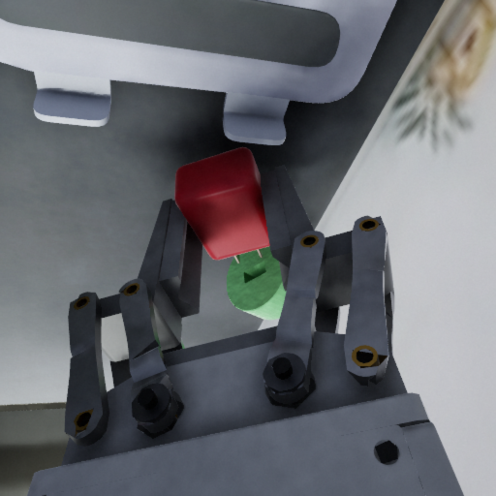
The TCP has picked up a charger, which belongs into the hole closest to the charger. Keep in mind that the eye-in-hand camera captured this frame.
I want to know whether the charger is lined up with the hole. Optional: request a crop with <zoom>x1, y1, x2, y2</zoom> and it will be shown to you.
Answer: <zoom>140, 140, 340, 340</zoom>
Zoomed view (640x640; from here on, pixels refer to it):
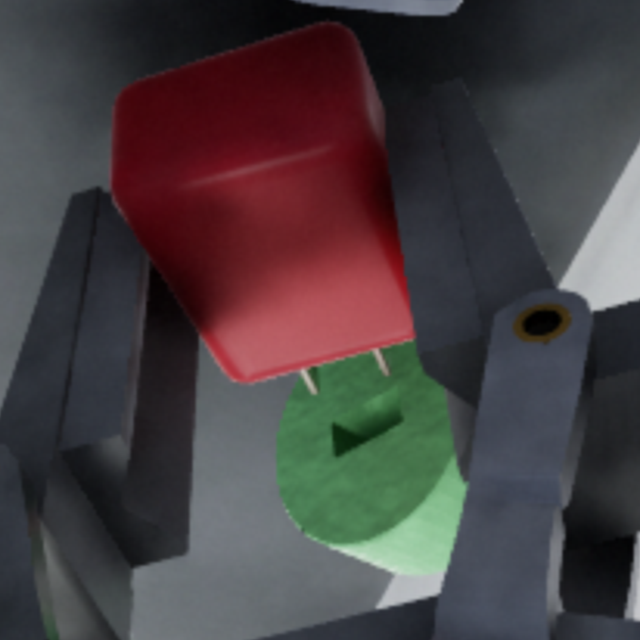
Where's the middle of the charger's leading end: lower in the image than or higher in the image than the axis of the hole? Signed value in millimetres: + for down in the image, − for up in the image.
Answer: -6.5
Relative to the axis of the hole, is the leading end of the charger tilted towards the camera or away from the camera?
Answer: away
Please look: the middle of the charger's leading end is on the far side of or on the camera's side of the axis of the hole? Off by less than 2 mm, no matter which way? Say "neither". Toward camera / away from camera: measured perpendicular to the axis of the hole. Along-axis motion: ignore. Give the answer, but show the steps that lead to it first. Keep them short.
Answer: Leading end at (350, 371), hole at (365, 422)
Gap along the axis ≈ 11.2 mm
Pushed straight in, it lands at (393, 394)
Its miss has a component of 11.6 px towards the camera
Scale that way ≈ 3.99 px/mm
Offset = 11.6 / 3.99 = 2.9 mm
Answer: camera's side
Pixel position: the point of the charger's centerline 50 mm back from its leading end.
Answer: (247, 170)
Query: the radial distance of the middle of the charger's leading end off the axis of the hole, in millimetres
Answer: 7.1 mm
